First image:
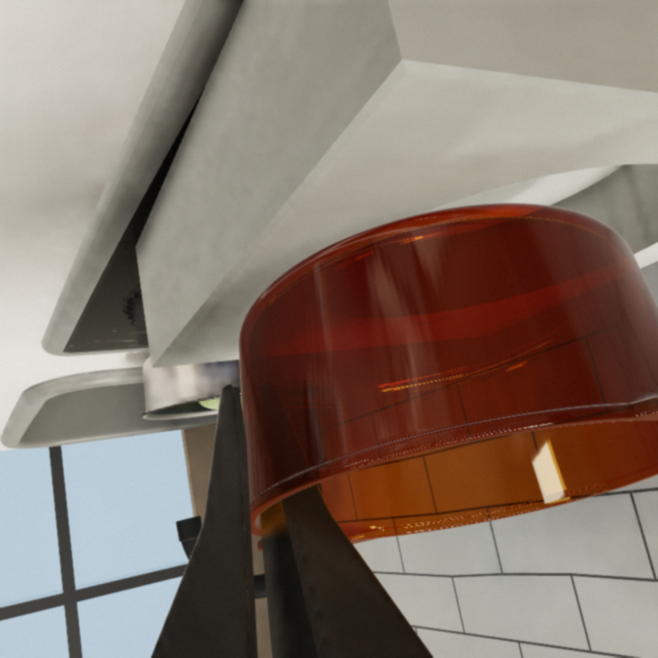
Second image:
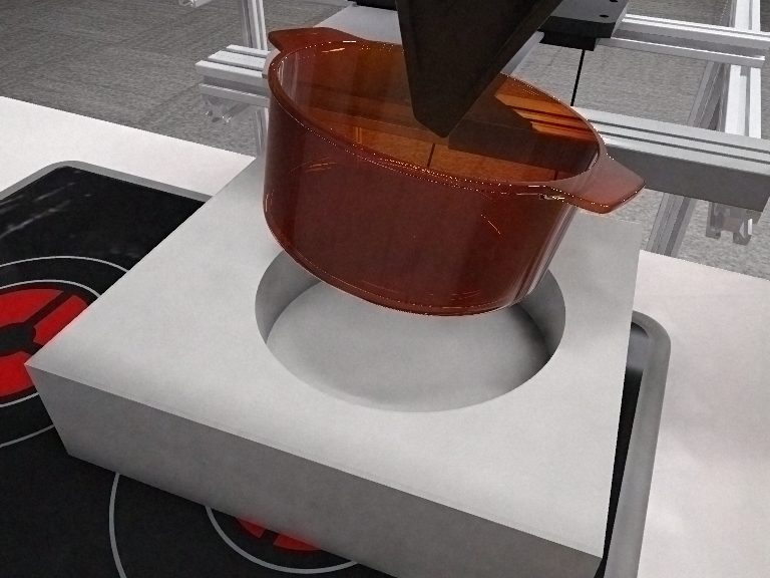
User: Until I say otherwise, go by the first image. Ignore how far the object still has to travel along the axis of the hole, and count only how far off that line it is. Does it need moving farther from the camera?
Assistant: Yes.

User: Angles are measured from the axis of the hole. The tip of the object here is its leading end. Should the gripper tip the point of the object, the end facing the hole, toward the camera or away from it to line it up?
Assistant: Toward the camera

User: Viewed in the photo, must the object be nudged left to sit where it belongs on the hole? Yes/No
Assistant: No
